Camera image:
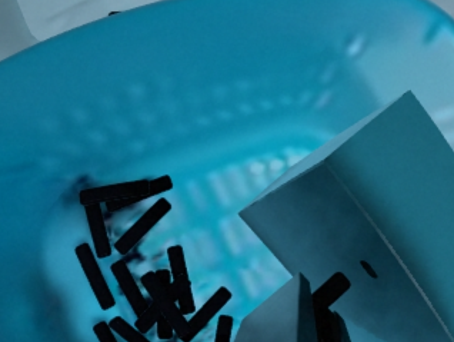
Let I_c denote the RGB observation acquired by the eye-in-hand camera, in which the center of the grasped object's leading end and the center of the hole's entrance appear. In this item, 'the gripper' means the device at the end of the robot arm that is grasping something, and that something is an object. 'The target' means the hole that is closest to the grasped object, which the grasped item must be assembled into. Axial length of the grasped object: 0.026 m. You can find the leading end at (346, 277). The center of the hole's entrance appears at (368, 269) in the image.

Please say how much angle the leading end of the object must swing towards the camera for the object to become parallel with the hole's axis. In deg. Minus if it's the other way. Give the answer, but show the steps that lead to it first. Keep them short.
Leading end at (346, 277)
10 mm back along its center line: (316, 304)
If it were straight, that would be at (318, 305)
The difference has a component of 2.4 px farther from the camera
At about 0.93 px/mm, that's 2.4 / 0.93 = 2.6 mm
Its back end leans asin(2.6 / 10) = 15° that way, so its leading end points closer to the camera
Answer: -15

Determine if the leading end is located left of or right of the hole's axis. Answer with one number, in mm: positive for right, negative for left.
-2.8

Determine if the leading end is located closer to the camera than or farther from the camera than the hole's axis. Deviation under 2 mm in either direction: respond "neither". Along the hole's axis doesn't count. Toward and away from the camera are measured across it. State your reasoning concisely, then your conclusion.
Leading end at (346, 277), hole at (368, 269)
Gap along the axis ≈ 5.6 mm
Pushed straight in, it lands at (360, 262)
Its miss has a component of 0.4 px farther from the camera
Scale that way ≈ 1.48 px/mm
Offset = 0.4 / 1.48 = 0.3 mm
Answer: neither
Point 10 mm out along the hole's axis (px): (342, 296)
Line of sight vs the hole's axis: 68 degrees
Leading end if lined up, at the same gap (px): (354, 284)
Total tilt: 15 degrees
